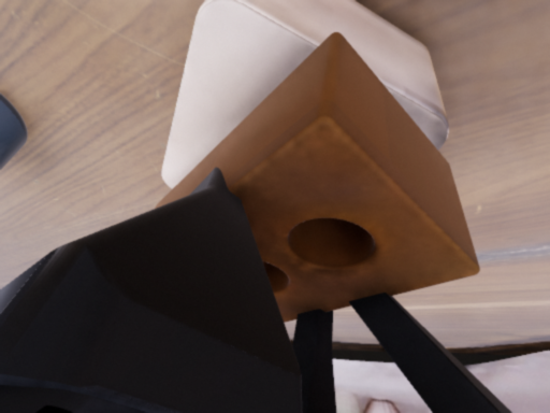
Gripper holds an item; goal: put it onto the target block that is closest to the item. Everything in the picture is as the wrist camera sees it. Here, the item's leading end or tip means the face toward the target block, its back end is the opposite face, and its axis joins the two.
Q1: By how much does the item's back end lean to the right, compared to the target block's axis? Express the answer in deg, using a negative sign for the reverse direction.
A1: -1

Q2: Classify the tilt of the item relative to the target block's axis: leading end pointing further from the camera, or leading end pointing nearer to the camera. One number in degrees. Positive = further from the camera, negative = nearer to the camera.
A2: +4

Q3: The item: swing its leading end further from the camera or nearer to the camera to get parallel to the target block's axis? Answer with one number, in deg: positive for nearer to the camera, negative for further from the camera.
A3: +4

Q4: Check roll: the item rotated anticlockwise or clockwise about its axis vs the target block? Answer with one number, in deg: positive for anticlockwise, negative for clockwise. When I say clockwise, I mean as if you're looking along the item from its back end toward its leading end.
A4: -17

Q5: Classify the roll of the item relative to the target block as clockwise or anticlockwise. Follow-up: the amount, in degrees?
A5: Clockwise, 17°

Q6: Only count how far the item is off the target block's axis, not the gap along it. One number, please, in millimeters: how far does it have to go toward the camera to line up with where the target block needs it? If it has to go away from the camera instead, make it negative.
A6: -4.6 mm

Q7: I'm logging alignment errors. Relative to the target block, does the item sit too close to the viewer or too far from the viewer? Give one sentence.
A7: It sits too close to the viewer.

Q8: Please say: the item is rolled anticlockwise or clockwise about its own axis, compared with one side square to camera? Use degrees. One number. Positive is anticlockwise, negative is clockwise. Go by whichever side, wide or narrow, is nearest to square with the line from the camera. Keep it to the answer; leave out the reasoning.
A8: -33
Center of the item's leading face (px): (277, 188)
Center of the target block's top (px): (280, 163)
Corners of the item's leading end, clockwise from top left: (156, 204), (337, 26), (451, 165), (250, 261)
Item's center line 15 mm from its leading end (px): (269, 218)
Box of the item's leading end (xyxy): [156, 26, 451, 261]
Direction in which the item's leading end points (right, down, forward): [0.18, -0.74, 0.65]
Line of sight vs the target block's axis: 45°
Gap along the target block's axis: 17.3 mm
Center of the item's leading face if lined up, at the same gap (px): (273, 195)
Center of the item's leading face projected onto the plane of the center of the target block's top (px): (284, 156)
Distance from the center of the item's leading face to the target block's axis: 4.7 mm
